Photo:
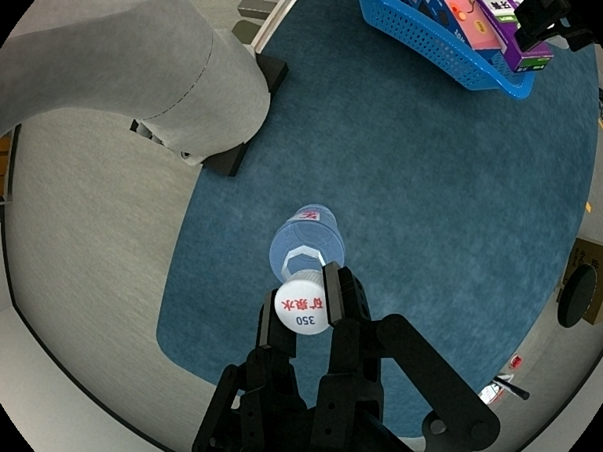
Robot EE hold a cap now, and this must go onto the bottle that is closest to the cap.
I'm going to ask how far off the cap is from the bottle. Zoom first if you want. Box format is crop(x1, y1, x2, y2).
crop(260, 250, 360, 350)
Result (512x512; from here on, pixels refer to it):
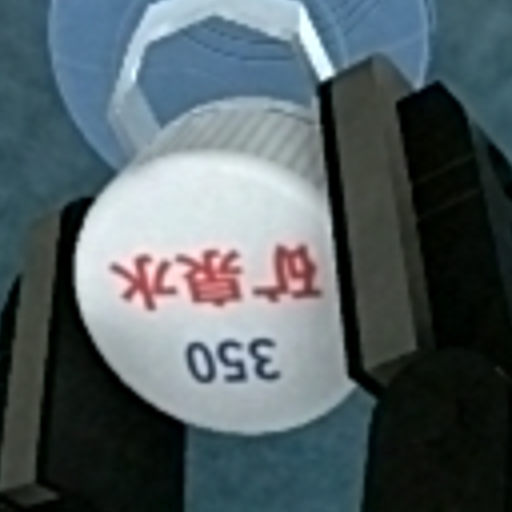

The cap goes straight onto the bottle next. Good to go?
Not yet. Swing the cap's tail end 13° to the right, pivoting on its leading end. Shift the cap 7.6 mm to the left and 8.3 mm toward the viewer. Then slide it straight on.

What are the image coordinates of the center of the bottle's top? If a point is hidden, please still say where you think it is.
(219, 113)

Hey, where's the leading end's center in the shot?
(264, 235)

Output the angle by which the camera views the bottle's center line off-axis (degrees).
21

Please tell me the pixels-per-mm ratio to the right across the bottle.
8.3

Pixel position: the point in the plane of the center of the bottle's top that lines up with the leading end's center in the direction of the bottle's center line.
(270, 186)
